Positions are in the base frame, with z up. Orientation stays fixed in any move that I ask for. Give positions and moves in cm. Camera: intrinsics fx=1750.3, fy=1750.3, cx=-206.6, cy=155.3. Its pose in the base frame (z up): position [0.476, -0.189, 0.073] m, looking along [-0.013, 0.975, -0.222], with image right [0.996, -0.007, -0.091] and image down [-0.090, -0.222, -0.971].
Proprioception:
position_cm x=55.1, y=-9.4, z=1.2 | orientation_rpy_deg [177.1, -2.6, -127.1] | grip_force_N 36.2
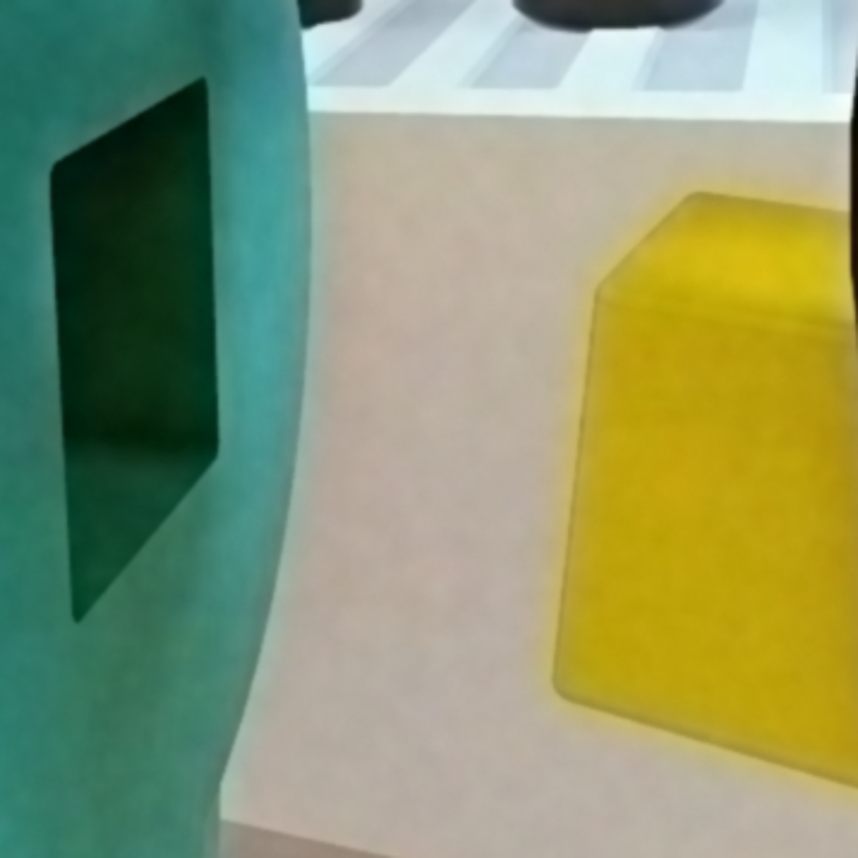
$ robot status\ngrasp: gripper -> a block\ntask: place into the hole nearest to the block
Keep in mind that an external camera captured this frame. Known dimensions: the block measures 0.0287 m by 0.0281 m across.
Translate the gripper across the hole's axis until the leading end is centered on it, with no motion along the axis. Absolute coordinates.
x=55.1, y=-9.4, z=1.6
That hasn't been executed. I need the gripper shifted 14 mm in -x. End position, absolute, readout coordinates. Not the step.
x=53.7, y=-9.4, z=1.2
